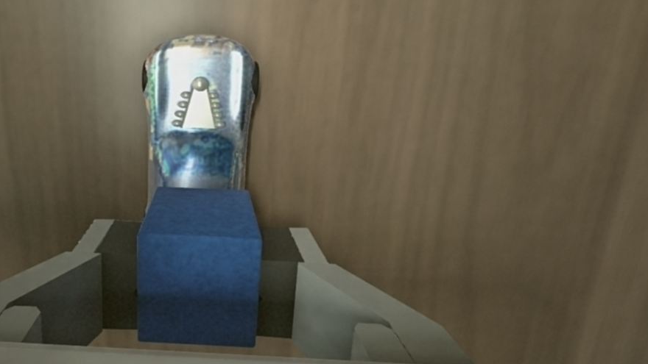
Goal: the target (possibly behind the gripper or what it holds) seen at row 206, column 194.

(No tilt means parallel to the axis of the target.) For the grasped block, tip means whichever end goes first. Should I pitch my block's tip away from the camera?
No.
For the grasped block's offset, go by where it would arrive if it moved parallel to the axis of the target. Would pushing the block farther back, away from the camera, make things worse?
Yes
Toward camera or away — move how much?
6 mm toward the camera.
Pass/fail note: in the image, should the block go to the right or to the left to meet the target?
To the left
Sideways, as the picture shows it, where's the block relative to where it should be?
Too far right
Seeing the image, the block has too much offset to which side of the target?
The right
